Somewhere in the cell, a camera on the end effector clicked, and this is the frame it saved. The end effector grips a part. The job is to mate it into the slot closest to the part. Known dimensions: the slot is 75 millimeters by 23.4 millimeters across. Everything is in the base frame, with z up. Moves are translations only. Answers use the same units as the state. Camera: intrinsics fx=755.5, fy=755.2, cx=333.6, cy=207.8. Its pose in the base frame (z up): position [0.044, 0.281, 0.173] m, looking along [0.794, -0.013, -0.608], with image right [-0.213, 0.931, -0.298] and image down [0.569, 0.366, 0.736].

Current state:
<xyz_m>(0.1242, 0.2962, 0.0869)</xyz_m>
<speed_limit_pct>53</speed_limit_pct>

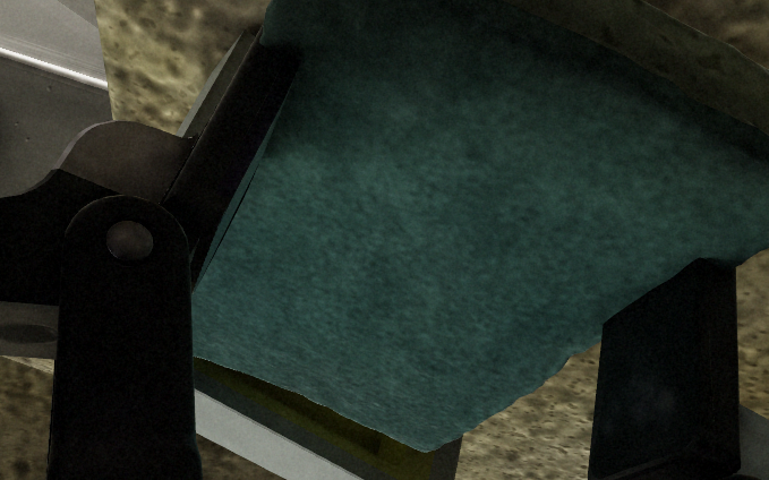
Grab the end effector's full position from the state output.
(0.1242, 0.2962, 0.0869)

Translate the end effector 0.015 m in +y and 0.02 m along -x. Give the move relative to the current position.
(-0.0200, 0.0150, 0.0000)

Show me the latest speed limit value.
53%
